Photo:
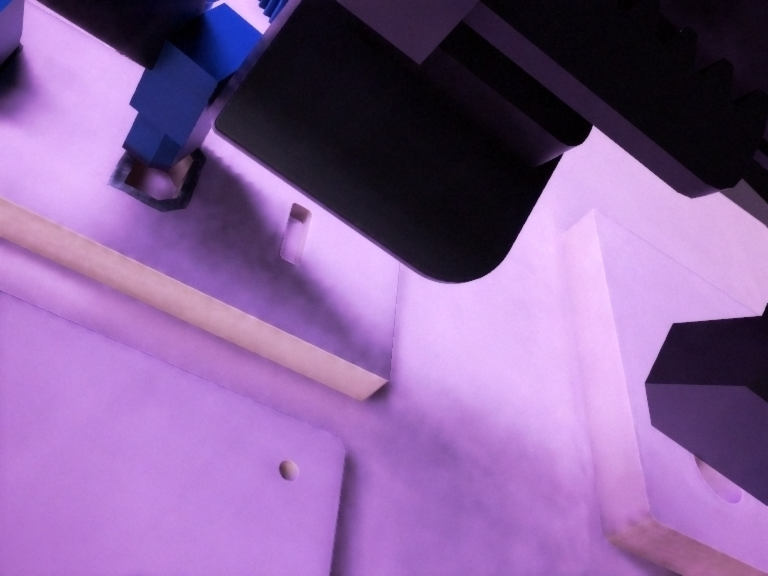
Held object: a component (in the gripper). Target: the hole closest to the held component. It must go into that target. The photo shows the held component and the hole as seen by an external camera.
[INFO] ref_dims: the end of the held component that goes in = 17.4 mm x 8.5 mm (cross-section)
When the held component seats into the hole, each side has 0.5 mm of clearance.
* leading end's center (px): (167, 143)
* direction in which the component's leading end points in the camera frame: [-0.55, 0.56, 0.62]
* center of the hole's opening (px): (163, 165)
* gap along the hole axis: 3 mm
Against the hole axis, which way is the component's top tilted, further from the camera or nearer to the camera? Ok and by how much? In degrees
0°
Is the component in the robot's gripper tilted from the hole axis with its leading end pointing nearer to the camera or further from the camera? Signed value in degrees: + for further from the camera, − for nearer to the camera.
0
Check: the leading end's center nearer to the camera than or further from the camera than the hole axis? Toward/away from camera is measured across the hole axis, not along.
further
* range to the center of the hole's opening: 14.7 cm
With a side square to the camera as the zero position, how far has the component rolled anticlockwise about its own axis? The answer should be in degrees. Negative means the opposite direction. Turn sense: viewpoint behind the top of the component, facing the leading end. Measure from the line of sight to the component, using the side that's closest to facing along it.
-16
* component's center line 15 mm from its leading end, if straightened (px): (198, 86)
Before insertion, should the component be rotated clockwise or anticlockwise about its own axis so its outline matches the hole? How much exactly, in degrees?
17° anticlockwise
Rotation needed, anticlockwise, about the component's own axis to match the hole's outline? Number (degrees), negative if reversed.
17
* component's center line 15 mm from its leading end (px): (197, 85)
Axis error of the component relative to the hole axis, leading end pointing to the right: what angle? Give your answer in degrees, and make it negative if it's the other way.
1
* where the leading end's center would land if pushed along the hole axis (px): (162, 152)
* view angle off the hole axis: 49°
